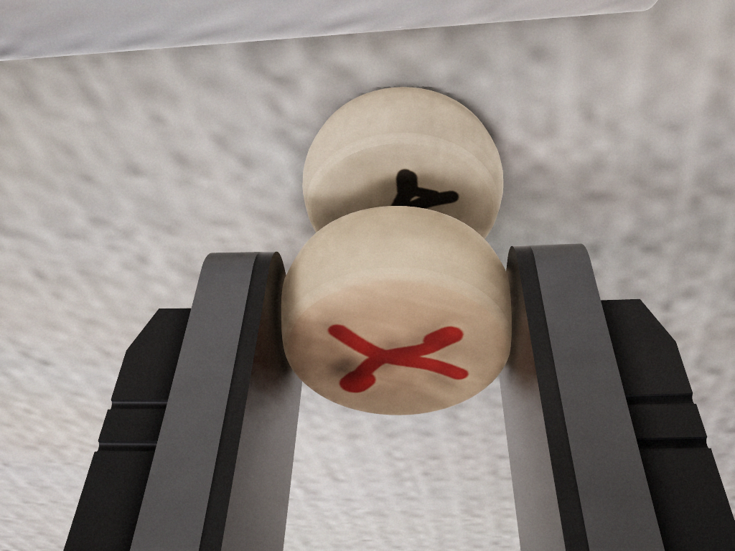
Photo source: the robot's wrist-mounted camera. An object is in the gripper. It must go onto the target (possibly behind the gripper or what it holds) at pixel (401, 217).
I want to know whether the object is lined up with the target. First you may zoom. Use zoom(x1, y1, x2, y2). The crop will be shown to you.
zoom(190, 110, 610, 530)
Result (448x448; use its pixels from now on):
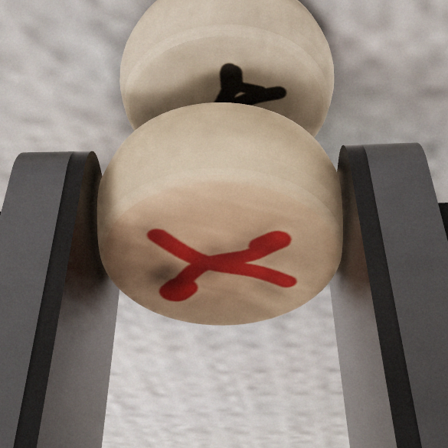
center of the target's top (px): x=225, y=114
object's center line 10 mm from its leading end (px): x=219, y=254
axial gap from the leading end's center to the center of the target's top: 10 mm
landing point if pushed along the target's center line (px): x=221, y=115
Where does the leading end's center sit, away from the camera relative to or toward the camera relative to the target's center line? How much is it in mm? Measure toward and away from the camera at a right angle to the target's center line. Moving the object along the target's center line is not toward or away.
0 mm
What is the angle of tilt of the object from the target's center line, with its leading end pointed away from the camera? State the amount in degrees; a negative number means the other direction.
4
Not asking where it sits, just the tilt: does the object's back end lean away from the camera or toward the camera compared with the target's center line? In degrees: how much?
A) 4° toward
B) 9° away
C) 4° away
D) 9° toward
A
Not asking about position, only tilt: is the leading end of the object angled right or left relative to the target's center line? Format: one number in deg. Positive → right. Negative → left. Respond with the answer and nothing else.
-1
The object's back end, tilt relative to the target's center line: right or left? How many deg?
1° right
